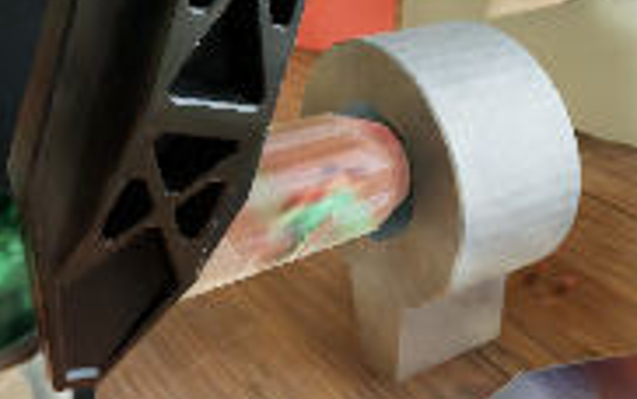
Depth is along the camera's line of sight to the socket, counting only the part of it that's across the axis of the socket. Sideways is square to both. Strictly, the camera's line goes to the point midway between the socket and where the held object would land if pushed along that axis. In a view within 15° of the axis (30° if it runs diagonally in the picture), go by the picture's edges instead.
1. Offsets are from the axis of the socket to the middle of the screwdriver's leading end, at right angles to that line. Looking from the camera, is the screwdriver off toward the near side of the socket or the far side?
Near side
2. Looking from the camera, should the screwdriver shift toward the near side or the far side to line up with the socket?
Far side
